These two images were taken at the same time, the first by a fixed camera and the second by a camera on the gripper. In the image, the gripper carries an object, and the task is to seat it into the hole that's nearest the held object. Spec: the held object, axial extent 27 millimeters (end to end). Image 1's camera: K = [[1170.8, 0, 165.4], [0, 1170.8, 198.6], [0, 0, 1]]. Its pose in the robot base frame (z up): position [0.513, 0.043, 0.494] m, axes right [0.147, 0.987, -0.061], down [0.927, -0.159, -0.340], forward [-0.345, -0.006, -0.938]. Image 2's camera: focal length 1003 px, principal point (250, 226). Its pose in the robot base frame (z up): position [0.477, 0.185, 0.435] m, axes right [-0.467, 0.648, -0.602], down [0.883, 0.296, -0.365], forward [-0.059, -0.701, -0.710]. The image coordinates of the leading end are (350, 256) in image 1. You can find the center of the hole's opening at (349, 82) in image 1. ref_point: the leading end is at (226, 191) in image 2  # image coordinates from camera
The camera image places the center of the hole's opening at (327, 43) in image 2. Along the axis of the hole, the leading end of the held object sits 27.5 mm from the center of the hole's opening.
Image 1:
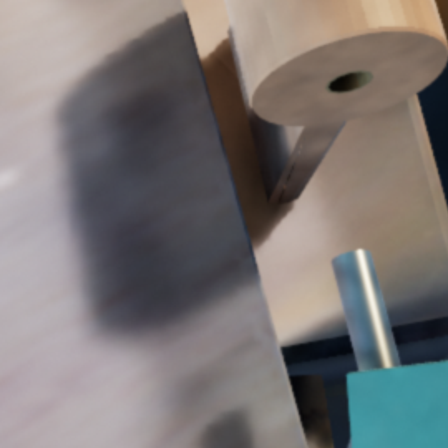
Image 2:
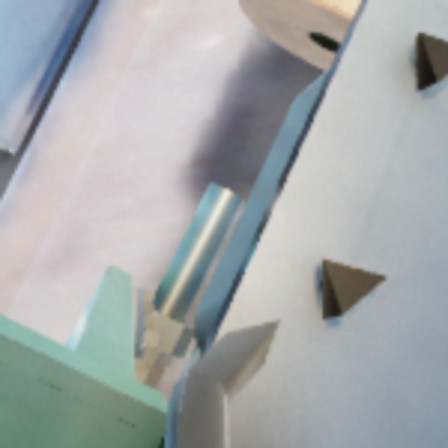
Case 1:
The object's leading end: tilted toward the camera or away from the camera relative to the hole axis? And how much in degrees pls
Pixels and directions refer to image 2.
0°
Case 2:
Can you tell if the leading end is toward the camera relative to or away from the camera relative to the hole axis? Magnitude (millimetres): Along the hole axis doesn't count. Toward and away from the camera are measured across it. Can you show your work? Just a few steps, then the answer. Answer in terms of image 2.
Image 2: leading end at (226, 191), hole at (327, 43)
Image 1: leading end at (350, 256), hole at (349, 82)
Let g be the gap along the axis, d the offset away from image 2's camera, and s the offset to the right in image 2
s ≈ -4.0 mm
In image 2 it looks 27.9 mm out along the axis: 0.96 g + 0.28 d = 27.9
In image 1 it looks -6.6 mm across the axis (right is positive): -0.84 d + 0.54 s = -6.6
Solving: g = 27.5 mm, d = 5.3 mm
So: away, 5.3 mm
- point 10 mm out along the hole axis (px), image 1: (365, 139)
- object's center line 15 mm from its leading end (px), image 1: (376, 354)
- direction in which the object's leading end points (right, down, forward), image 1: [-0.19, -0.92, 0.34]
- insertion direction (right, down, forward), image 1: [-0.19, -0.92, 0.35]
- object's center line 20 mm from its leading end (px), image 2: (170, 303)
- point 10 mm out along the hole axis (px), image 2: (300, 99)
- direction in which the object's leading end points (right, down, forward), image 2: [0.44, -0.90, 0.09]
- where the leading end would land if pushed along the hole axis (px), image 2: (301, 40)
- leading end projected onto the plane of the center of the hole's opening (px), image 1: (308, 92)
